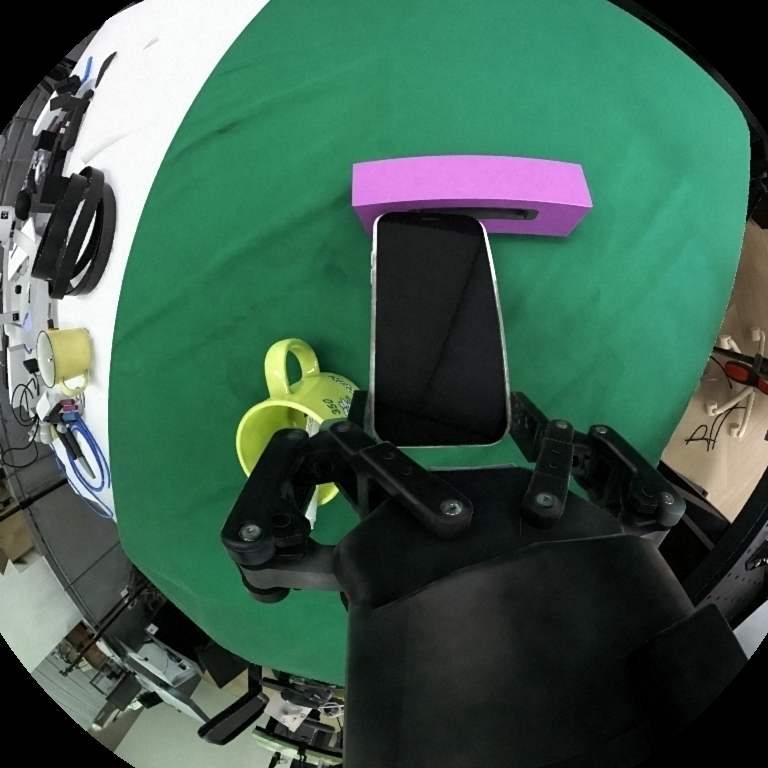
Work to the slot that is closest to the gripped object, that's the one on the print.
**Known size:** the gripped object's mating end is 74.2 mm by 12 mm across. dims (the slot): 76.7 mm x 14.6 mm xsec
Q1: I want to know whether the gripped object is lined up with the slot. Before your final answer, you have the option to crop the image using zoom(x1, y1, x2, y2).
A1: zoom(270, 130, 610, 470)
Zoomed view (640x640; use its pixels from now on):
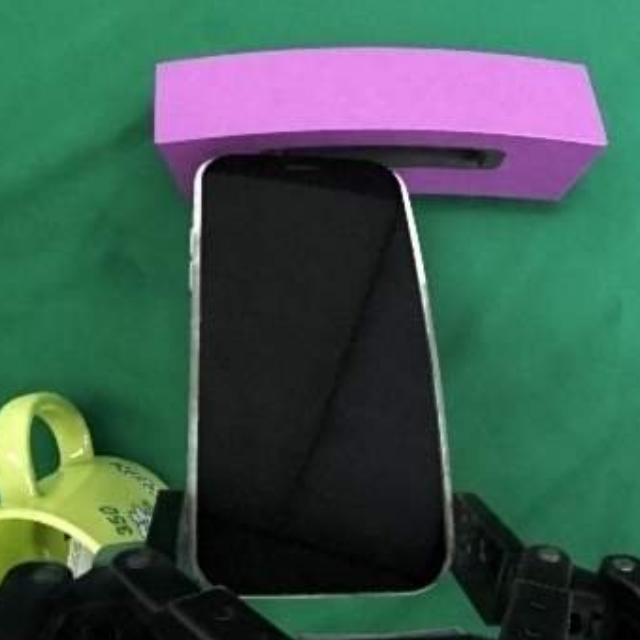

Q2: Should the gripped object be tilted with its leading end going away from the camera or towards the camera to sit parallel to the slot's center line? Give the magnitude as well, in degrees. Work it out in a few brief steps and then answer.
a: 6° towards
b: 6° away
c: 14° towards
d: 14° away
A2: If it were straight, the gripped object would be seen about 61° from end-on
It's seen about 47° from end-on
Its back end leans 61 - 47 = 14° towards the camera, so its leading end points away from the camera
Answer: c

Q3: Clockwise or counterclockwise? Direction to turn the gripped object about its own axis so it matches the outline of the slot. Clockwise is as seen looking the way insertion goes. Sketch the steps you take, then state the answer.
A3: Across its leading end, its midline runs from (218, 161) to (378, 169)
Matched to the slot, that would run from (219, 170) to (380, 161)
So it's rolled about 9° clockwise
Answer: Counterclockwise

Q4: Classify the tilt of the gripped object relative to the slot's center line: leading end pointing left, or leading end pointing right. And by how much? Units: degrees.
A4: Left, 2°
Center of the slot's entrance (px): (383, 156)
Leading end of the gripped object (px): (299, 163)
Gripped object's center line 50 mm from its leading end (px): (308, 276)
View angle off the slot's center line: 61°
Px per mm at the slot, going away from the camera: 1.3
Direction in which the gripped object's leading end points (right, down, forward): [0.01, -0.97, 0.23]
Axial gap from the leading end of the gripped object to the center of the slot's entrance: 2.0 mm
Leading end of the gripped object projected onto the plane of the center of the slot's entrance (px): (299, 159)
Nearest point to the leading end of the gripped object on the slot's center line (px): (384, 161)
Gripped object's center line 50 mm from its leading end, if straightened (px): (307, 292)
